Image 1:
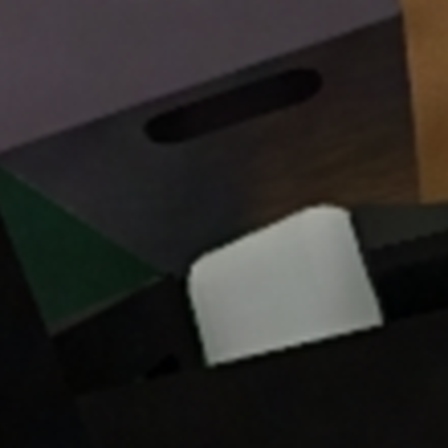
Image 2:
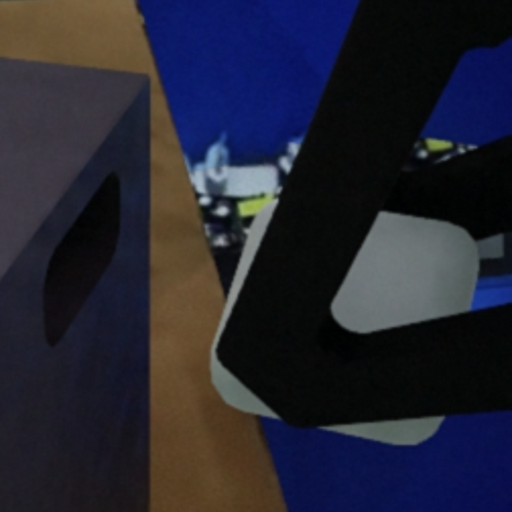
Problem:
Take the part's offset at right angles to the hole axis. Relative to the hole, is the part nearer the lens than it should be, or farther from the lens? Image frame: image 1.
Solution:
Farther
